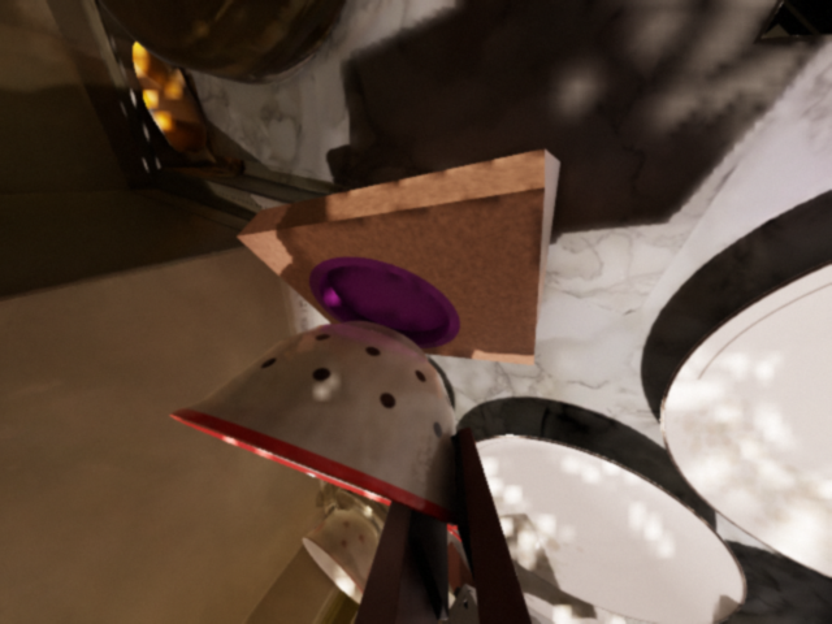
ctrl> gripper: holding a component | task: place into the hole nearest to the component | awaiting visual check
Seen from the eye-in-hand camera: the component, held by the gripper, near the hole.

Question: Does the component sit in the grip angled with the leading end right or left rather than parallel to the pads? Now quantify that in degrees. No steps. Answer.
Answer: right, 23.2°
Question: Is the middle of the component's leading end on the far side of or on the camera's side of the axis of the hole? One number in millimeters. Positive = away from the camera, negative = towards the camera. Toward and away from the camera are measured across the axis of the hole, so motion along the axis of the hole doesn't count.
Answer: 4.8
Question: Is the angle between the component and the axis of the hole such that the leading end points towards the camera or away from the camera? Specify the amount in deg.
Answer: away, 6.8°
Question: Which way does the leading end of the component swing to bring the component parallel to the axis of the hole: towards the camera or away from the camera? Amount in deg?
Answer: towards, 6.8°
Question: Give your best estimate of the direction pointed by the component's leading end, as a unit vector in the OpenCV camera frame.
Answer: [0.29, -0.74, 0.61]
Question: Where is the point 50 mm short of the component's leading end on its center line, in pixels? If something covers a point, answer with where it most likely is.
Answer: (336,451)
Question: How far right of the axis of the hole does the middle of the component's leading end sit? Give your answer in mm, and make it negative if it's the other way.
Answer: 6.4
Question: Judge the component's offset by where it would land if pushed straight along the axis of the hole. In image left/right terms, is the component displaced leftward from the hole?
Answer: No
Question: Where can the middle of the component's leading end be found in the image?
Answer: (380,352)
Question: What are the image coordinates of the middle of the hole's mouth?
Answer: (383,312)
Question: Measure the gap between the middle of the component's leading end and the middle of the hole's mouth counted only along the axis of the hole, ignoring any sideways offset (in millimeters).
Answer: 21.2 mm
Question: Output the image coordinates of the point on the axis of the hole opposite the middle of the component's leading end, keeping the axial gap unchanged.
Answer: (370,346)
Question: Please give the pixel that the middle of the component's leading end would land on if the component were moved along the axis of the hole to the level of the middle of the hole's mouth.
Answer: (392,320)
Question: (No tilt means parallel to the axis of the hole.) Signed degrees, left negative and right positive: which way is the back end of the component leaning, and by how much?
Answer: -3.9°
